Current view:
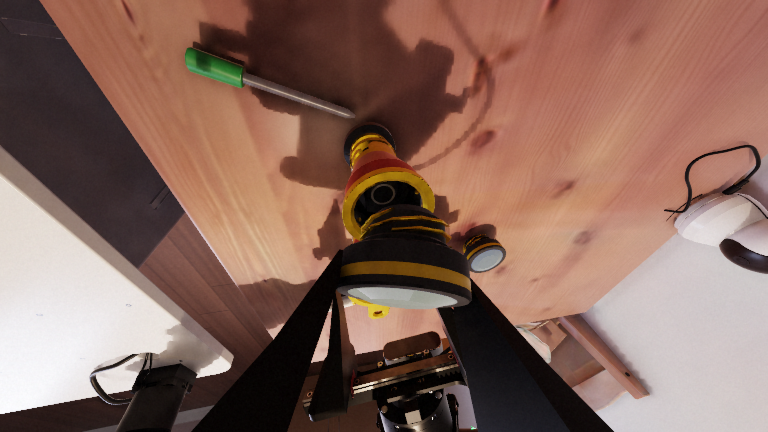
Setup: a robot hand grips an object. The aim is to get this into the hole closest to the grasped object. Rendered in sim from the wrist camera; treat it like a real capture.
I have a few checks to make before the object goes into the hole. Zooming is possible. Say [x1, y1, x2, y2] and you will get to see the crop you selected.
[290, 110, 560, 380]
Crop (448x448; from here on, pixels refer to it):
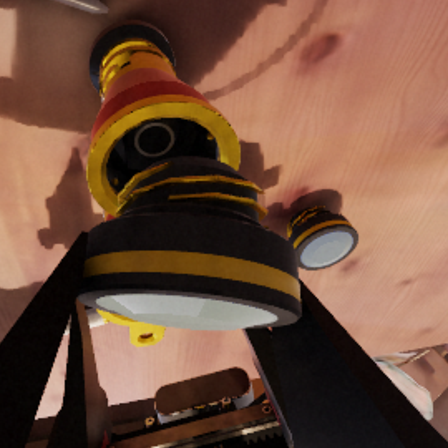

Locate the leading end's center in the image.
(192, 180)

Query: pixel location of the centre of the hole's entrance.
(165, 172)

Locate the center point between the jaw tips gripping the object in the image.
(188, 257)

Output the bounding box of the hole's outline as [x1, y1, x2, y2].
[102, 117, 226, 216]

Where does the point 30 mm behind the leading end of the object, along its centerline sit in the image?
(185, 290)

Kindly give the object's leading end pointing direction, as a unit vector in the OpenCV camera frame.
[0.10, -0.88, 0.46]

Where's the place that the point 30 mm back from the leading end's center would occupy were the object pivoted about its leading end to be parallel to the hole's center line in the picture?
(225, 267)

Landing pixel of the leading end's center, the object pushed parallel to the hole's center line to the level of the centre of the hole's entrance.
(175, 138)

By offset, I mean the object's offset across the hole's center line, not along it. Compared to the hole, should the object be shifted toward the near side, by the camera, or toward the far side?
Toward the far side, 12 mm.

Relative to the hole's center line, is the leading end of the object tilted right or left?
right

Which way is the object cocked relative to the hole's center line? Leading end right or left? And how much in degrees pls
right, 21°

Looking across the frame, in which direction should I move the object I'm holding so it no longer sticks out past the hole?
To the left.

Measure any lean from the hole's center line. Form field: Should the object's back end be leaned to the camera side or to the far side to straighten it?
The back end should be leaned 19° to the camera side.

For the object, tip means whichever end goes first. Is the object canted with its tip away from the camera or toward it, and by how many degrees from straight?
Tip toward the camera, 19°

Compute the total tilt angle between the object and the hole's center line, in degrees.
28°
